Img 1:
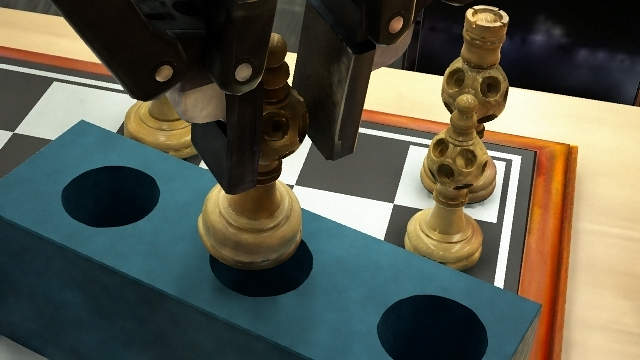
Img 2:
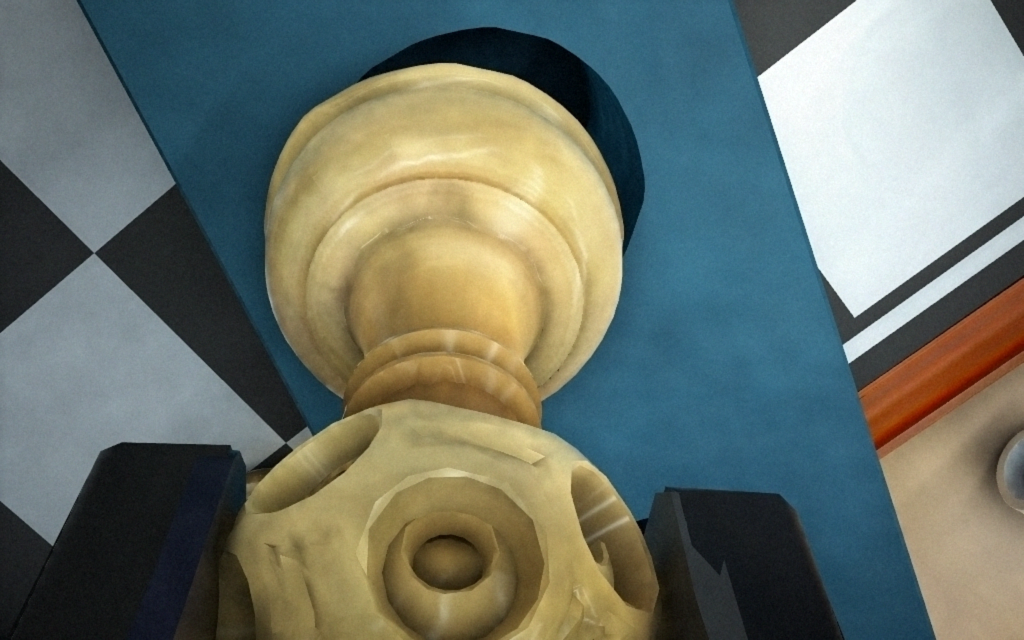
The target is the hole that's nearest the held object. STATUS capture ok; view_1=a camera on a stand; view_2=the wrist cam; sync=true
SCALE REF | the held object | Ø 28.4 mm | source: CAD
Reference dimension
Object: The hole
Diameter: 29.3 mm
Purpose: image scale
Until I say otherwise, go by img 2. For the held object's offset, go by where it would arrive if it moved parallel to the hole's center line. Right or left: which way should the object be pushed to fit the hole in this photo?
It should be pushed to the right.
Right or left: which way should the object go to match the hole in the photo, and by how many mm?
Right, 3.8 mm
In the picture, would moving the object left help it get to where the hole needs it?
No
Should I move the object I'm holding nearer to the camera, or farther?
I should move it farther.
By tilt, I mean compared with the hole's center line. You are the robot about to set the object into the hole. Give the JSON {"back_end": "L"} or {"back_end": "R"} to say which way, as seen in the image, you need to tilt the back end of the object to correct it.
{"back_end": "R"}
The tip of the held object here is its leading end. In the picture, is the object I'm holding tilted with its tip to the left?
No
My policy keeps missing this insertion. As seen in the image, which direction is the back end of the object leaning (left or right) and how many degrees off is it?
Left, 3 degrees
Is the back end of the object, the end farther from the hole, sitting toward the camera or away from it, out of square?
Away from it
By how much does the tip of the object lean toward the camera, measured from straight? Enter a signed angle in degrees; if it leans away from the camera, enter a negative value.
9°
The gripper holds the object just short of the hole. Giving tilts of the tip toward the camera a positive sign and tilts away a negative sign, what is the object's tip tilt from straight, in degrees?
+9°
